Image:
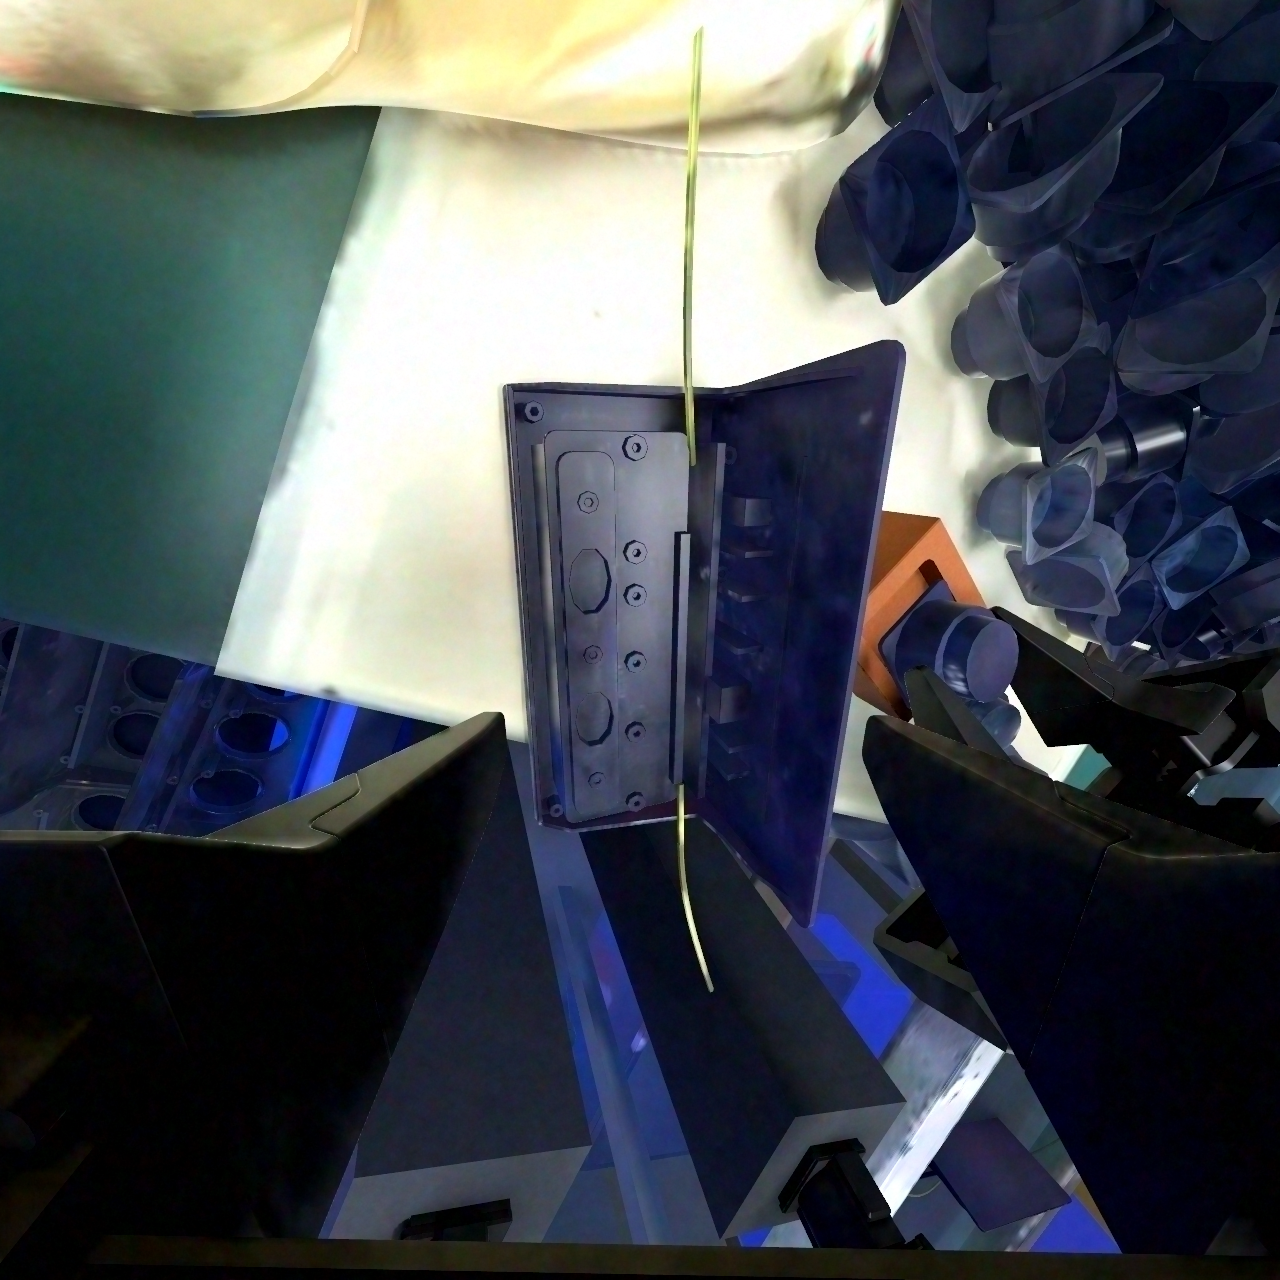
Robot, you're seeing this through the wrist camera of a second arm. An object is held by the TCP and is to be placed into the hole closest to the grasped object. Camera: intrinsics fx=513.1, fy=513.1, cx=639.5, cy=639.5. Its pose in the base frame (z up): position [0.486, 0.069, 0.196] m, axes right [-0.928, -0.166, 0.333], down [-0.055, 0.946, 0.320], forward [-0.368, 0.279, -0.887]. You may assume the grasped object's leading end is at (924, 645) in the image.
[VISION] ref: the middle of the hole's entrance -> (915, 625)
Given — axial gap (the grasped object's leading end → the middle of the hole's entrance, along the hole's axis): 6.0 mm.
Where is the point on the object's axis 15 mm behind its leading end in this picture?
(957, 653)
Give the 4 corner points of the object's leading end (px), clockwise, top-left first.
(939, 575), (967, 646), (909, 712), (875, 644)
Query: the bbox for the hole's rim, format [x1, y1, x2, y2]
[858, 555, 967, 689]
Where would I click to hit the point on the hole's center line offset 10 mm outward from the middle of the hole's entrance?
(934, 632)
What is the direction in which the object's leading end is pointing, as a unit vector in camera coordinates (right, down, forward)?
[-0.42, -0.21, 0.88]
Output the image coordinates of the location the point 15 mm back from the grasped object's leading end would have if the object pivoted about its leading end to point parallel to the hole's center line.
(954, 657)
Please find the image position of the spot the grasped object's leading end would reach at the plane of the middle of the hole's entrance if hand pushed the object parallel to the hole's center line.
(913, 641)
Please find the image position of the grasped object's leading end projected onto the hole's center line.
(926, 629)
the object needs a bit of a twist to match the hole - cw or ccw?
ccw
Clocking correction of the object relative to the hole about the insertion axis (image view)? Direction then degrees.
CCW 8.1 deg
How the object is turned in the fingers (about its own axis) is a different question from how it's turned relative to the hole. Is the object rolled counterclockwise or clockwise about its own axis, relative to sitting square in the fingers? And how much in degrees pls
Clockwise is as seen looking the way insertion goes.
10.6° counterclockwise
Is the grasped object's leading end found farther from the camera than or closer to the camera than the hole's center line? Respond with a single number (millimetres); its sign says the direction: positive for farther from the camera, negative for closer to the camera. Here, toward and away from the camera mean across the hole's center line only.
3.2
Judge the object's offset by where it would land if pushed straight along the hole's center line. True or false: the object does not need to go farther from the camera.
True
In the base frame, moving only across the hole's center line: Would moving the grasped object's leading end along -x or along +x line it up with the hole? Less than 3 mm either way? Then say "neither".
neither
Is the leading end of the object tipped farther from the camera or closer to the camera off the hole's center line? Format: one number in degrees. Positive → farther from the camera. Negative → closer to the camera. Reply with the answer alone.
-3.0
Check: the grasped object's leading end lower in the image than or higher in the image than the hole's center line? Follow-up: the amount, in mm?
6.7 mm lower
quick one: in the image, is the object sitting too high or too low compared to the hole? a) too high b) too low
b
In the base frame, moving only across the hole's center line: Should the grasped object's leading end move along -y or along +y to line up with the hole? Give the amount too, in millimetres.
7.2 mm -y
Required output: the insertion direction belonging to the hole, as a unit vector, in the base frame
[0.00, 0.00, -1.00]
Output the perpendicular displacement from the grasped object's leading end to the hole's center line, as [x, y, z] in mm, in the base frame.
[1.8, -7.2, 0.0]
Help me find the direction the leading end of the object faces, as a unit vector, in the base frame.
[0.08, 0.12, -0.99]
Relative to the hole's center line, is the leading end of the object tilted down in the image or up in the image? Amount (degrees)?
7.5° down
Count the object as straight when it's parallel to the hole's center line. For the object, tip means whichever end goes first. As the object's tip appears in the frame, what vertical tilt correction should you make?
Tip tilted up
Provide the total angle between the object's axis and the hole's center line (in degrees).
8.1
